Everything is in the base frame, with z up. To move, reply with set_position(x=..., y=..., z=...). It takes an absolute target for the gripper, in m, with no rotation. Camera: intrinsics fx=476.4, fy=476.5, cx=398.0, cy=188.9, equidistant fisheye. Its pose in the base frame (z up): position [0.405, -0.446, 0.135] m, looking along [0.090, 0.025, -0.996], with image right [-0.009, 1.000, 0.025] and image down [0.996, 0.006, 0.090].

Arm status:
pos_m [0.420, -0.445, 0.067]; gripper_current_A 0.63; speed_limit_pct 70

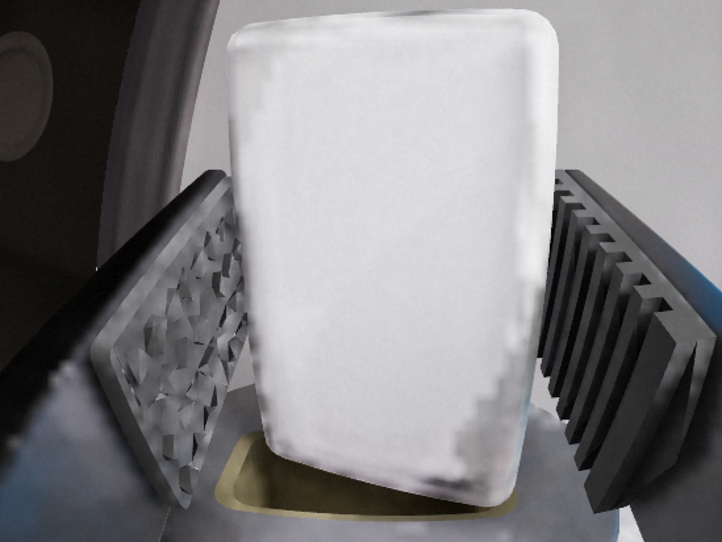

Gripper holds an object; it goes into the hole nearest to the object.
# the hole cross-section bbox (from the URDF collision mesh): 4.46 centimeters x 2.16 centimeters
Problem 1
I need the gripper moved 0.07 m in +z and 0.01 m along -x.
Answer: set_position(x=0.410, y=-0.445, z=0.137)
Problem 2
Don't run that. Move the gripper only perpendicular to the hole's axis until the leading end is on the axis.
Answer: set_position(x=0.420, y=-0.450, z=0.067)
